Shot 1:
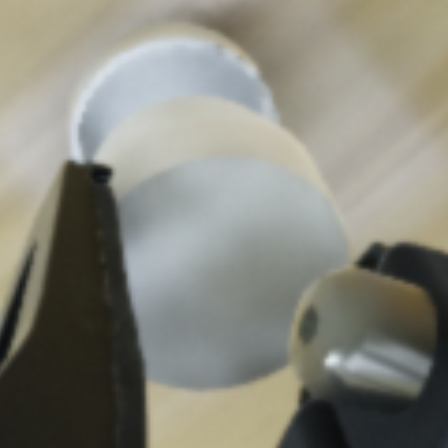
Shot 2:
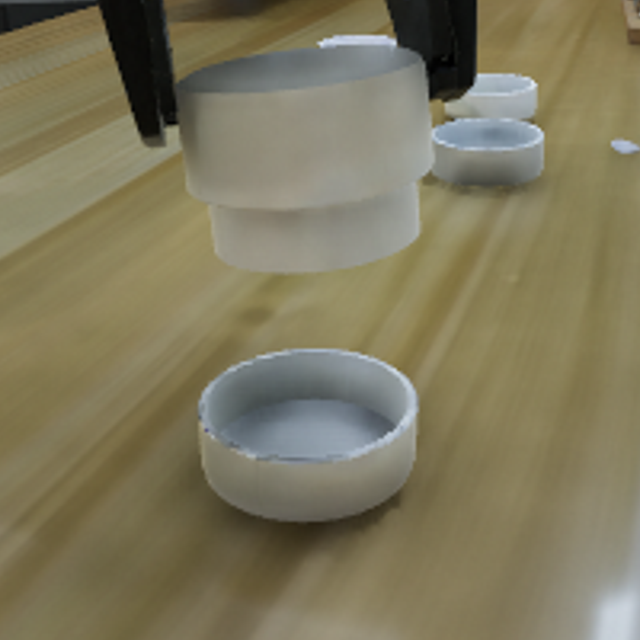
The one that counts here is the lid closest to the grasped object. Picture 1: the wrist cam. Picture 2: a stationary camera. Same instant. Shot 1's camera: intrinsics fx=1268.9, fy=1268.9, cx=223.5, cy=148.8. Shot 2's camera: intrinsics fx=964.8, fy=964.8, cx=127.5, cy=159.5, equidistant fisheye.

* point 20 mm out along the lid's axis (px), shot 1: [191, 187]
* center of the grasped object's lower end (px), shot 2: [316, 235]
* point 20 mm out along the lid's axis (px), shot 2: [303, 281]
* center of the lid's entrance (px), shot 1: [176, 140]
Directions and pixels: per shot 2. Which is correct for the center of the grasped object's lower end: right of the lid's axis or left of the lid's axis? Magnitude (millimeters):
right, 2.1 mm
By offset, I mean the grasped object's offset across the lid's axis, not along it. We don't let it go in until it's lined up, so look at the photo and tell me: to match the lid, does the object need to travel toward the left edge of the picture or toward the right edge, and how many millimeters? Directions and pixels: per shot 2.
Toward the left edge, 2.1 mm
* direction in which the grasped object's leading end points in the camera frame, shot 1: [-0.17, -0.42, 0.89]
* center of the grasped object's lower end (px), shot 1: [190, 191]
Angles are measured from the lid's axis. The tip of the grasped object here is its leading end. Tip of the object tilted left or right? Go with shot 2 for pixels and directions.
Right
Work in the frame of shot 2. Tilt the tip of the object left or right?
Left
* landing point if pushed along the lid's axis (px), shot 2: [321, 405]
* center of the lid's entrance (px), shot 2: [307, 400]
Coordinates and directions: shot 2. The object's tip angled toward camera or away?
toward
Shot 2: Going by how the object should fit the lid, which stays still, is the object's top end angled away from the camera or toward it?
The top end is angled 3.2 degrees away from the camera.
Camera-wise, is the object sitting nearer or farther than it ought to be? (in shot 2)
nearer
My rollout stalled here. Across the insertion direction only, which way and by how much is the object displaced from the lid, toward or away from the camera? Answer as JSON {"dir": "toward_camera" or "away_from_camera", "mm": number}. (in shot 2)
{"dir": "toward_camera", "mm": 1.8}
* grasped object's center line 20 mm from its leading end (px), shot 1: [212, 263]
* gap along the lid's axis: 27.6 mm
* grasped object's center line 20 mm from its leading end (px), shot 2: [301, 94]
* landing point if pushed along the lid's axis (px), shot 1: [169, 125]
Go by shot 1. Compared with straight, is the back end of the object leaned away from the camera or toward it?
Away from the camera
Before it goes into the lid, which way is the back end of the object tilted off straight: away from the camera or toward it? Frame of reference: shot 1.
The back end is tilted 4.7° away from the camera.
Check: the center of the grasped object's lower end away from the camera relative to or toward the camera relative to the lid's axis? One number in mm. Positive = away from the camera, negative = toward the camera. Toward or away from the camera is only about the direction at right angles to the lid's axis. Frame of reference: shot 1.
-2.7
